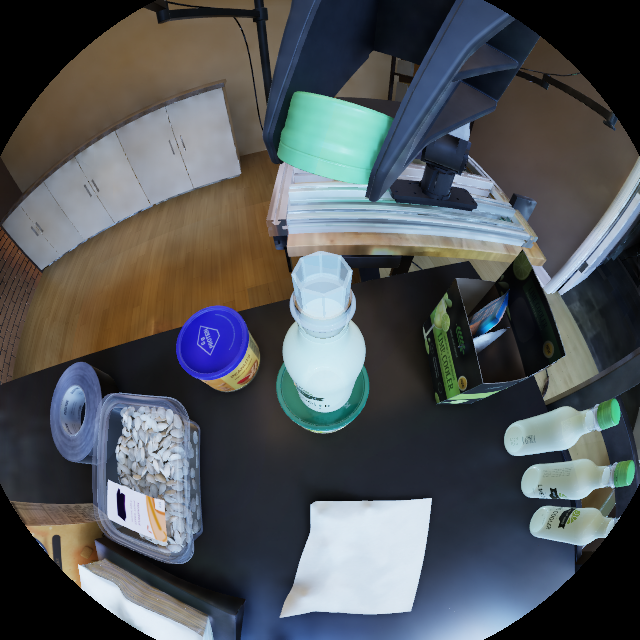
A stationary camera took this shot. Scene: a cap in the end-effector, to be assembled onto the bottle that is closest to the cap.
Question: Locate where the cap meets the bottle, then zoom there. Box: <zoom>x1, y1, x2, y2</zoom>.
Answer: <zoom>170, 60, 520, 410</zoom>
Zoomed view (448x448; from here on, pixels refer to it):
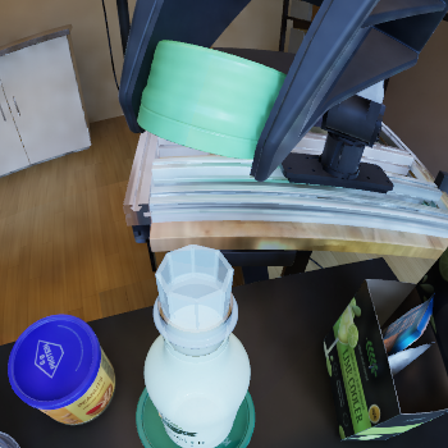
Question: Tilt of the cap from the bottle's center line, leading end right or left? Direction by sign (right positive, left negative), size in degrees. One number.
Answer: -16.1
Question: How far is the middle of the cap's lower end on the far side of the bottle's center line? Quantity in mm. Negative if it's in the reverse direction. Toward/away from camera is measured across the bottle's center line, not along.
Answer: 5.2
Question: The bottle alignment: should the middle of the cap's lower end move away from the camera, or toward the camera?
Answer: toward
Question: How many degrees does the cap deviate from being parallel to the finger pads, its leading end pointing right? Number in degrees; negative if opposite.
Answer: 0.7
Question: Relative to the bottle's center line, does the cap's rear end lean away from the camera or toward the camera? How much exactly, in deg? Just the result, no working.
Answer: 10.0° away
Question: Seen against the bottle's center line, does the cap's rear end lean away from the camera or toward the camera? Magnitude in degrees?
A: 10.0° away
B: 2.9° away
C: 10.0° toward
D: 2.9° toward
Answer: A
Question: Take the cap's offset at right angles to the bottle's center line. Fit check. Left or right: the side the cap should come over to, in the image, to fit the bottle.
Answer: Left
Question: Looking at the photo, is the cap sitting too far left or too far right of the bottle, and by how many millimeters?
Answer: Too far right, 2.3 mm
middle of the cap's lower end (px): x=202, y=133
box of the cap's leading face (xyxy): [137, 114, 264, 160]
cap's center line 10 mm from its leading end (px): x=217, y=86
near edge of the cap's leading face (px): x=208, y=153
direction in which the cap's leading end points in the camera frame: [-0.26, 0.61, 0.75]
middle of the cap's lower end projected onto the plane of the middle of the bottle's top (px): x=202, y=257
